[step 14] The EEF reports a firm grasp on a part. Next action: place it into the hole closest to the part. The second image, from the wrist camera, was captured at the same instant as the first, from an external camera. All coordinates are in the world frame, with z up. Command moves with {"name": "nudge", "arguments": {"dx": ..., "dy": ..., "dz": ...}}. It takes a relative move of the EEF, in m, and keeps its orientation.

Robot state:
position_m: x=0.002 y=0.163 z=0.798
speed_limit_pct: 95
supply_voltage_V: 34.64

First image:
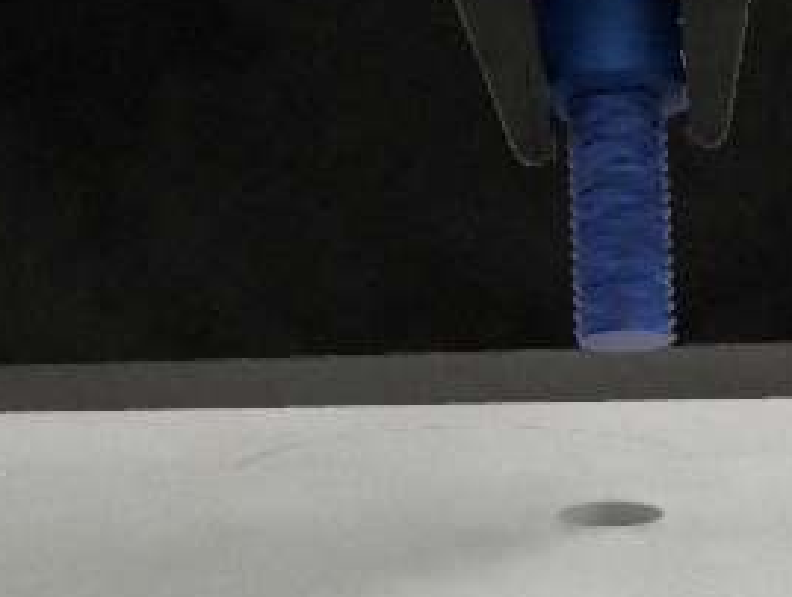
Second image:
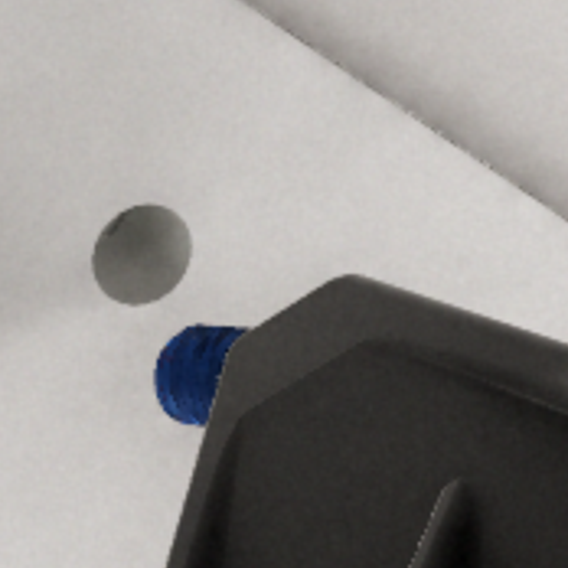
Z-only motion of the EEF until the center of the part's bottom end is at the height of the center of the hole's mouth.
{"name": "nudge", "arguments": {"dx": 0.000, "dy": 0.000, "dz": -0.015}}
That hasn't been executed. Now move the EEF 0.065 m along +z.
{"name": "nudge", "arguments": {"dx": 0.000, "dy": 0.000, "dz": 0.065}}
